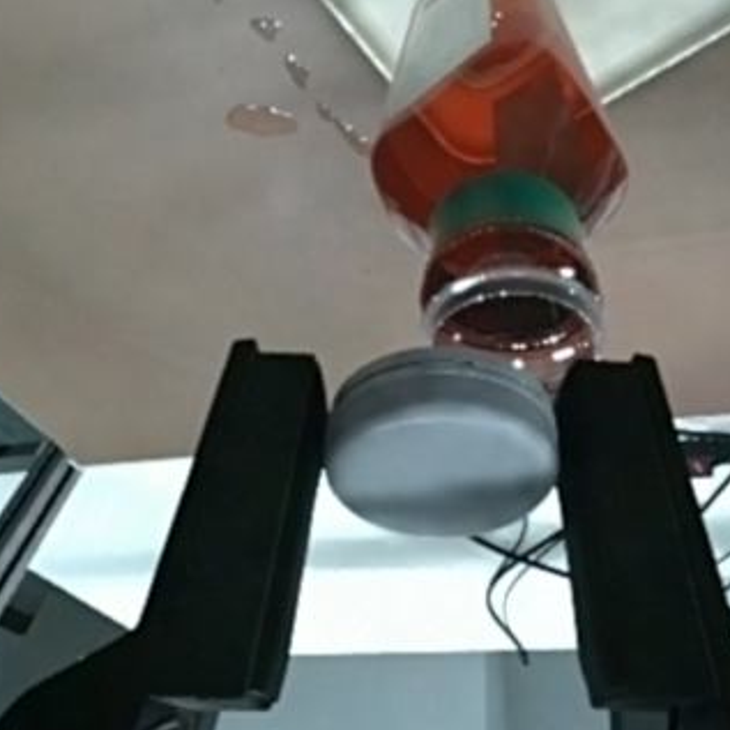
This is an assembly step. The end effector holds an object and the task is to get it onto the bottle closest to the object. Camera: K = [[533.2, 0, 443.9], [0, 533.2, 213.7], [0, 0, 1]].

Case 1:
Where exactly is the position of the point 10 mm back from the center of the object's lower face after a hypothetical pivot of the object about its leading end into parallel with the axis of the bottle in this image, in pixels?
(438, 475)
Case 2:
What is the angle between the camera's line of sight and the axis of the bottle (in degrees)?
55
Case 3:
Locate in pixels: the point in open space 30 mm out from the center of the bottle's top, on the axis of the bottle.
(528, 560)
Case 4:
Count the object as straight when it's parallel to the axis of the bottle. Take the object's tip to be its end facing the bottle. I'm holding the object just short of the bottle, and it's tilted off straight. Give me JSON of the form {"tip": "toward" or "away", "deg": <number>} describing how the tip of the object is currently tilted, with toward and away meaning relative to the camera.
{"tip": "away", "deg": 3}
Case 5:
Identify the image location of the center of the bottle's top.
(515, 393)
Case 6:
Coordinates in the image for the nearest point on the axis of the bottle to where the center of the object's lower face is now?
(518, 437)
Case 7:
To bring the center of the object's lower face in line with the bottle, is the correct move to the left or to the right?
right
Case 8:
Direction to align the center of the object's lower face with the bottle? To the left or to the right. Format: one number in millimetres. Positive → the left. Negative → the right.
-14.1
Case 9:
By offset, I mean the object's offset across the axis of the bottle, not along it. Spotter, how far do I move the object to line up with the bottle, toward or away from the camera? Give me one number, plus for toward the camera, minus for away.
-5.2 mm
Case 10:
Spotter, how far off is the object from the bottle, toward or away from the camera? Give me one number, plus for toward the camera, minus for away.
+5.2 mm
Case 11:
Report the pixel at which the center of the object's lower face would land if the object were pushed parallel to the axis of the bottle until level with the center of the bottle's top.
(443, 376)
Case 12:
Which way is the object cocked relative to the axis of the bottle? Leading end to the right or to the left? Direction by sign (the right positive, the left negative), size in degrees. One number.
-3
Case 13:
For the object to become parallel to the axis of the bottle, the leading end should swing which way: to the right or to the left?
right
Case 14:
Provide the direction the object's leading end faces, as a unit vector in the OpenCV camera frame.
[0.00, -0.56, 0.83]
